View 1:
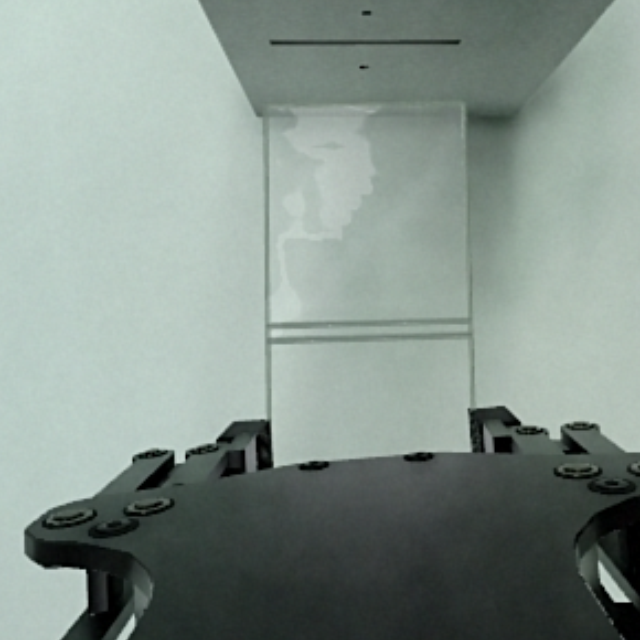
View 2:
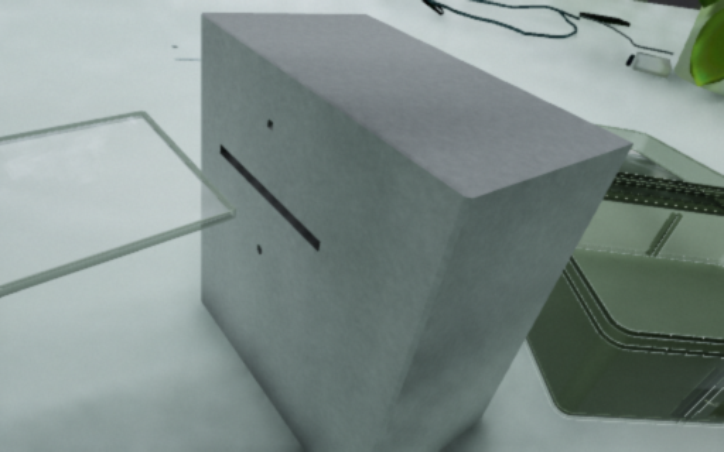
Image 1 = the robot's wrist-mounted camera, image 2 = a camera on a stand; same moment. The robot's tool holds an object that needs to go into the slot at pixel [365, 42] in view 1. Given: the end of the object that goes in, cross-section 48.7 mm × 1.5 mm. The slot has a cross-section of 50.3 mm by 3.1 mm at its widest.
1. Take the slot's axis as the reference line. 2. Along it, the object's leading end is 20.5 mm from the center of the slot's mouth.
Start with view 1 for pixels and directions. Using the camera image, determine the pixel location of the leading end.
[365, 102]

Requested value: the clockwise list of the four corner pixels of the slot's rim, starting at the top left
[268, 40], [460, 40], [458, 44], [270, 45]

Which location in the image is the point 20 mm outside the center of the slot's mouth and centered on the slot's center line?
[366, 116]

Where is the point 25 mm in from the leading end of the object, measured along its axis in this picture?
[367, 205]

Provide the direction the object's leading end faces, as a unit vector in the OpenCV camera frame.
[-0.02, -1.00, 0.07]

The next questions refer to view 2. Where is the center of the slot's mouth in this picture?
[264, 192]

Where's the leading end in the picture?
[185, 156]

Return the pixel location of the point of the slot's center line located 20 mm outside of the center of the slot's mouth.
[189, 209]

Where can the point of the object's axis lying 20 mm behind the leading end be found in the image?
[87, 181]

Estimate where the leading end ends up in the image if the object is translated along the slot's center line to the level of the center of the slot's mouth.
[267, 143]

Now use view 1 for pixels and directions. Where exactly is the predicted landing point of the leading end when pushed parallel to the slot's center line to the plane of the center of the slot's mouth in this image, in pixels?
[363, 21]

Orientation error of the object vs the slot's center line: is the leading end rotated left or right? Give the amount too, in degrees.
0 deg

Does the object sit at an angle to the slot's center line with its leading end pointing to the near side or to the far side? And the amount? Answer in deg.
5 deg to the near side

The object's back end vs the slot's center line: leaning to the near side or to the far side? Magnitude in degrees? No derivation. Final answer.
5 deg to the far side

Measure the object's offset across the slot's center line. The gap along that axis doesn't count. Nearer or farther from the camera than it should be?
nearer

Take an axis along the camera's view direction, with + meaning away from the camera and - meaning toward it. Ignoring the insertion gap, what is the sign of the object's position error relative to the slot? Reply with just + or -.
-
